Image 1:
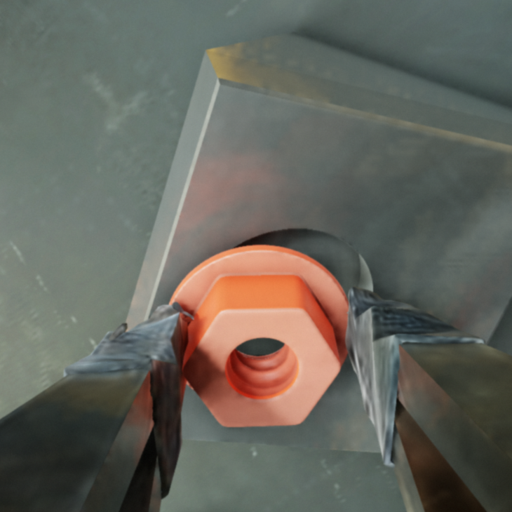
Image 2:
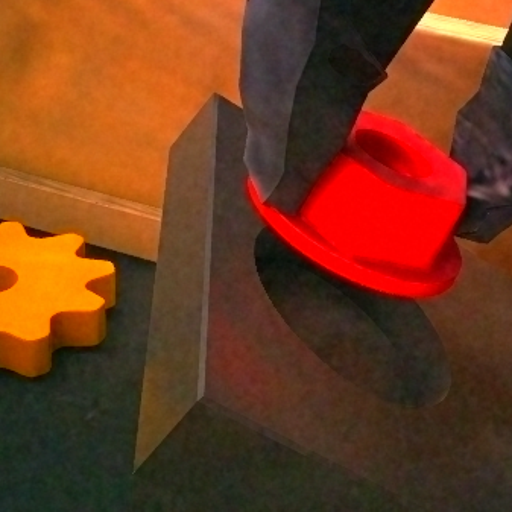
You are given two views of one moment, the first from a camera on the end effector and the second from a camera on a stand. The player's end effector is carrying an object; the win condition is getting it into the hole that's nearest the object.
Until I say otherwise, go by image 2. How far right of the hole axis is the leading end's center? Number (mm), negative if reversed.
-8.7

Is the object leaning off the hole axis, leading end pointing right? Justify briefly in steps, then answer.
Leading end at x=352, y=227
10 mm back along its center line: x=382, y=172
If it were straight, that would be at x=394, y=179
The difference has a component of 13.6 px left
At about 6.85 px/mm, that's 13.6 / 6.85 = 2.0 mm
Its back end leans asin(2.0 / 10) = 12° that way, so its leading end points right
Final answer: yes

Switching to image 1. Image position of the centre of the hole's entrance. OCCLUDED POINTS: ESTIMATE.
x=283, y=308

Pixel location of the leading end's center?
x=258, y=326

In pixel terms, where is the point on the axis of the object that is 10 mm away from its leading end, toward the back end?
x=261, y=357

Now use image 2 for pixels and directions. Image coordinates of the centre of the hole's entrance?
x=355, y=310

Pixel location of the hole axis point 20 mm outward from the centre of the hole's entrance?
x=438, y=218

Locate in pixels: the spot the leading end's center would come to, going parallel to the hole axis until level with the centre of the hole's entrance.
x=310, y=275

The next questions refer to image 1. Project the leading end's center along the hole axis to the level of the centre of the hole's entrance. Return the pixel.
x=247, y=293

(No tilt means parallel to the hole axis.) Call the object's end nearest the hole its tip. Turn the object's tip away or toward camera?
toward

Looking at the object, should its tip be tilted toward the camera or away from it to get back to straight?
toward

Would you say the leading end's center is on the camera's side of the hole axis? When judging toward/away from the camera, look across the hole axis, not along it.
yes

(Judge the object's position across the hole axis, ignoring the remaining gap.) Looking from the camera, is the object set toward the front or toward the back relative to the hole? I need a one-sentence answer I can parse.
It is set toward the front.

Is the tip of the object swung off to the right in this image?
Yes.

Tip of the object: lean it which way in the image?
Left
